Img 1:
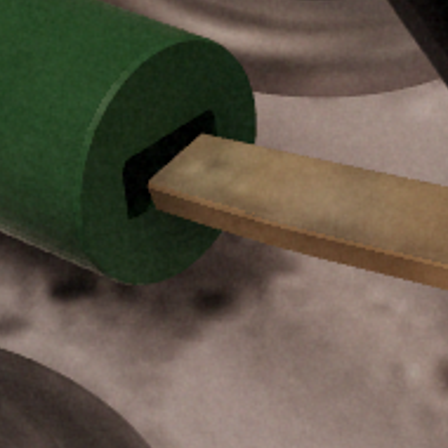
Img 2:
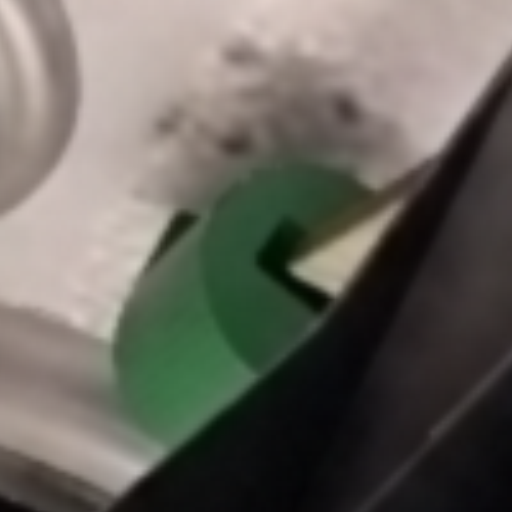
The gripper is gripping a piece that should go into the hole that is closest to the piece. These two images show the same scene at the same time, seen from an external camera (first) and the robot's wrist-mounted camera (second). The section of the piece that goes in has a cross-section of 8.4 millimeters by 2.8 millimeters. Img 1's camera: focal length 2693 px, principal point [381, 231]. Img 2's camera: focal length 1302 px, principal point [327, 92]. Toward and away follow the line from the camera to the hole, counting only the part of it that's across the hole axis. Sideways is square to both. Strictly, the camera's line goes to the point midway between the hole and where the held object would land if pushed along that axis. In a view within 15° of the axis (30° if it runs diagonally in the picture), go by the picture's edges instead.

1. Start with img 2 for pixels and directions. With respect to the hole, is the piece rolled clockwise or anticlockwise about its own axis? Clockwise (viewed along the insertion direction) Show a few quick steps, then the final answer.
Across its leading end, its midline runs from [291, 255] to [368, 298]
Matched to the hole, that would run from [295, 248] to [365, 304]
So it's rolled about 10° anticlockwise
Answer: anticlockwise

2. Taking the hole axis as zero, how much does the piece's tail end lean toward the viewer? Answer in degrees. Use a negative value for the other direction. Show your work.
If it were straight, the piece would be seen about 32° from end-on
It's seen about 25° from end-on
Its tail end leans 32 - 25 = 7° toward the viewer, so its leading end points away from the viewer
Answer: 7

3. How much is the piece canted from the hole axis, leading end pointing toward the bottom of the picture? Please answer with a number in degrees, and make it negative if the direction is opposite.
-3

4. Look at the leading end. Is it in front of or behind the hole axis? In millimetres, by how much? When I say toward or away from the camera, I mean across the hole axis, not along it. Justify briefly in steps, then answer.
Img 2: leading end at [330, 276], hole at [320, 278]
Img 1: leading end at [180, 170], hole at [171, 163]
Let g be the gap along the axis, d the offset away from img 2's camera, and s the offset downward in img 2
s ≈ 0.4 mm
In img 2 it looks 0.8 mm out along the axis: 0.53 g + 0.85 d = 0.8
In img 1 it looks 0.9 mm out along the axis: 0.78 g + 0.24 d - 0.58 s = 0.9
Solving: g = 1.4 mm, d = 0.0 mm
Answer: 0.0 mm
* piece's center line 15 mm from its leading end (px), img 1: [312, 201]
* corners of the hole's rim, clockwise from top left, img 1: [121, 163], [213, 106], [219, 164], [128, 222]
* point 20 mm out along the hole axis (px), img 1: [355, 236]
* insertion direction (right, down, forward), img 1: [-0.77, -0.30, 0.56]
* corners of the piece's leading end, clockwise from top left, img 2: [298, 241], [374, 284], [362, 312], [285, 269]
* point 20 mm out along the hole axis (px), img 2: [436, 191]
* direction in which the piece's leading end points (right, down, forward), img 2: [-0.37, 0.32, 0.87]
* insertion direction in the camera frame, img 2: [-0.43, 0.43, 0.79]
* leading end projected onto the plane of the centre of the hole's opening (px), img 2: [323, 281]
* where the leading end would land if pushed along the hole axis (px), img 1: [168, 165]

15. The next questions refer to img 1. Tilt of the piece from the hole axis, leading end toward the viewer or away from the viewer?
away

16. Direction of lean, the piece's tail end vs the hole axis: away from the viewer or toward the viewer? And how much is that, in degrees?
6 degrees toward

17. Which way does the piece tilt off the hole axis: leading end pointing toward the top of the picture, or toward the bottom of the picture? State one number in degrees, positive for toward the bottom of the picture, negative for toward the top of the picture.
6

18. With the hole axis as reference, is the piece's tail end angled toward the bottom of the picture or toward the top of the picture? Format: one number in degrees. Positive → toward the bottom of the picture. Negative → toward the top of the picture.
-6
